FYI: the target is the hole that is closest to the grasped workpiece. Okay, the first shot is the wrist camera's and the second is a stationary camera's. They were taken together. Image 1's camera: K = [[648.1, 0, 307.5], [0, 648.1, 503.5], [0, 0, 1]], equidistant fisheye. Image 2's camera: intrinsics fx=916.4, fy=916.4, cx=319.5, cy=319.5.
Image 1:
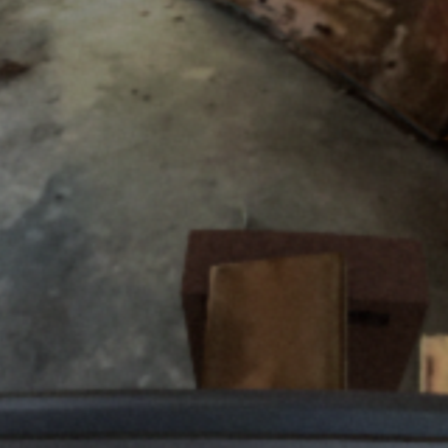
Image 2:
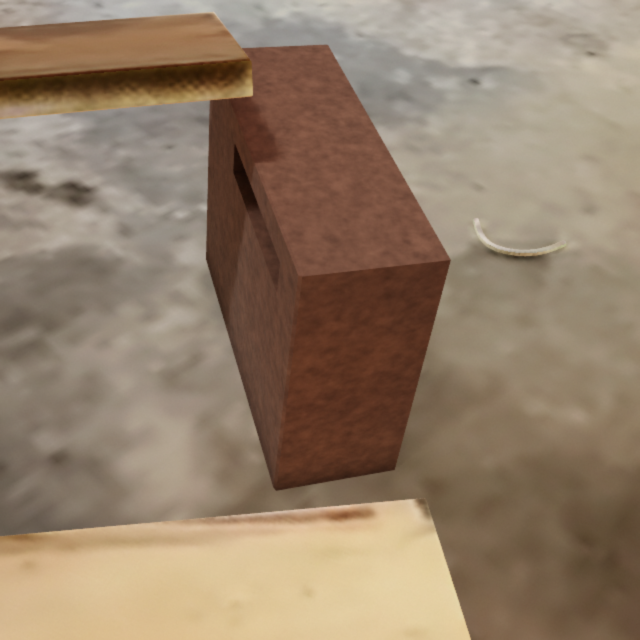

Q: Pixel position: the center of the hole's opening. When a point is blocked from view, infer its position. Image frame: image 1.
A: (329, 316)
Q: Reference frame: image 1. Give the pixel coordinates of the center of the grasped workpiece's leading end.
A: (278, 264)
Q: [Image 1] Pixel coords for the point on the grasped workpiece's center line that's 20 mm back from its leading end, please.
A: (276, 311)
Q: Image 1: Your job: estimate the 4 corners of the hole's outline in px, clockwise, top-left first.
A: (268, 307), (391, 313), (387, 327), (268, 321)
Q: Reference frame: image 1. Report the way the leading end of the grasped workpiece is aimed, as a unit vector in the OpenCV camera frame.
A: [0.01, -0.95, 0.31]
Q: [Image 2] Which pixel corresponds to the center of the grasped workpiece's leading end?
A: (234, 50)
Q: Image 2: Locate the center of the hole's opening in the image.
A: (254, 213)
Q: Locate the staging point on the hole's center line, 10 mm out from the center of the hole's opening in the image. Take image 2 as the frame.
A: (212, 217)
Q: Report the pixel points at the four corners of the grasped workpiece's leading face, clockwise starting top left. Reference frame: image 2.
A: (214, 11), (256, 58), (258, 96), (216, 43)
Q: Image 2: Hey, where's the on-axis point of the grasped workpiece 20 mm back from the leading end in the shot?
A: (145, 57)
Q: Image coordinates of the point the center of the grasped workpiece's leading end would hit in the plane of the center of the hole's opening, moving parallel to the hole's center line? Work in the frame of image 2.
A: (241, 50)
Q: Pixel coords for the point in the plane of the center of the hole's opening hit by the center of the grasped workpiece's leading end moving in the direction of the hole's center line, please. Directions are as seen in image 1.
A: (278, 260)
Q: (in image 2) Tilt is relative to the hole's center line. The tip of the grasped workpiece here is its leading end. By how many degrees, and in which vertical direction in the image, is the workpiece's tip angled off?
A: 2° up
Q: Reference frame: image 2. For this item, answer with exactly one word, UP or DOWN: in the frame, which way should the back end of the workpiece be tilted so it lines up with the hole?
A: UP
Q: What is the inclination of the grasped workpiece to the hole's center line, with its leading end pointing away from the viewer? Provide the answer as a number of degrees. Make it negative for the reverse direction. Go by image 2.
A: -1
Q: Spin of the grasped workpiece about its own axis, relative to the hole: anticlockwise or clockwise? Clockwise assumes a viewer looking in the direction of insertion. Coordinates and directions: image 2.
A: anticlockwise
